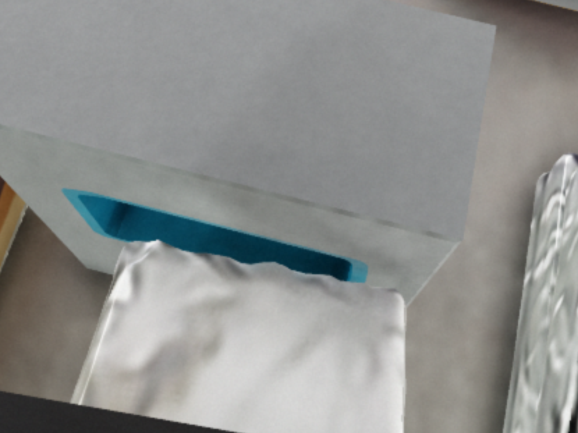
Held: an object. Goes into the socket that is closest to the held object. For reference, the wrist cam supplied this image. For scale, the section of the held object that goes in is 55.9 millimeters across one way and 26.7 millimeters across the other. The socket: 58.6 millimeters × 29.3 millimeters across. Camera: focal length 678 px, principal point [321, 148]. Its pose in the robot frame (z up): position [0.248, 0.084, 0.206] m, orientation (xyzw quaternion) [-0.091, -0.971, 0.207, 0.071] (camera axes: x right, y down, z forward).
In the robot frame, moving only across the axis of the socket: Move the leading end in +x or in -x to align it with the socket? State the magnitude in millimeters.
+x, 10.7 mm
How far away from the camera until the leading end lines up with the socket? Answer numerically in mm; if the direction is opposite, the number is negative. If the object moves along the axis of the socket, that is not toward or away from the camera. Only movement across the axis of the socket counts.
6.6
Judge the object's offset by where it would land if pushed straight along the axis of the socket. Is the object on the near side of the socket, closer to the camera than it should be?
Yes
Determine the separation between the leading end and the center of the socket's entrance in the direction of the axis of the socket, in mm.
7.3 mm
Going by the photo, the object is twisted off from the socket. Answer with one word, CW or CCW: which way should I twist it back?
CCW
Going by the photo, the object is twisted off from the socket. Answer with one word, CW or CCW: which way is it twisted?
CW
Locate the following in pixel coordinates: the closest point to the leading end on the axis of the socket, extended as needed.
[208, 279]
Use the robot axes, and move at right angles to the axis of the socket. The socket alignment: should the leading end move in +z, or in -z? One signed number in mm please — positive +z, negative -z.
-5.7
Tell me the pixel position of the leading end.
[263, 287]
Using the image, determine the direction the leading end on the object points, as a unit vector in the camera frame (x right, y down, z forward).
[0.10, -0.73, 0.68]
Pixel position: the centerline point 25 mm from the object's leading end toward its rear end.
[241, 407]
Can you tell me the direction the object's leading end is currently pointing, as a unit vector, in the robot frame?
[-0.32, -0.90, -0.30]
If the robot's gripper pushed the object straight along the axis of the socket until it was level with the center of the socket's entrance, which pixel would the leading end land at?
[272, 254]
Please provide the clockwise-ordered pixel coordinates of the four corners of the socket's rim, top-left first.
[72, 189], [357, 261], [343, 295], [105, 235]
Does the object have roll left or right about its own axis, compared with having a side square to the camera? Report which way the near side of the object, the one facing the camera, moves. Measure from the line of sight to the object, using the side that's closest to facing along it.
right
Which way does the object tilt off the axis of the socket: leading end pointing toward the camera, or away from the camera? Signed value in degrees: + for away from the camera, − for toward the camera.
18
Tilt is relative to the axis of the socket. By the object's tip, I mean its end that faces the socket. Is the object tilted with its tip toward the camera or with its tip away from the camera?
It's tilted 18° with its tip away from the camera.
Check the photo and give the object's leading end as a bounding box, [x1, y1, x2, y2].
[132, 234, 397, 332]
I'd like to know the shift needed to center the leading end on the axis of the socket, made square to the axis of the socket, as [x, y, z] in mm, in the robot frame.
[10.7, -5.1, -5.7]
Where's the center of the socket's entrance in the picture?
[219, 247]
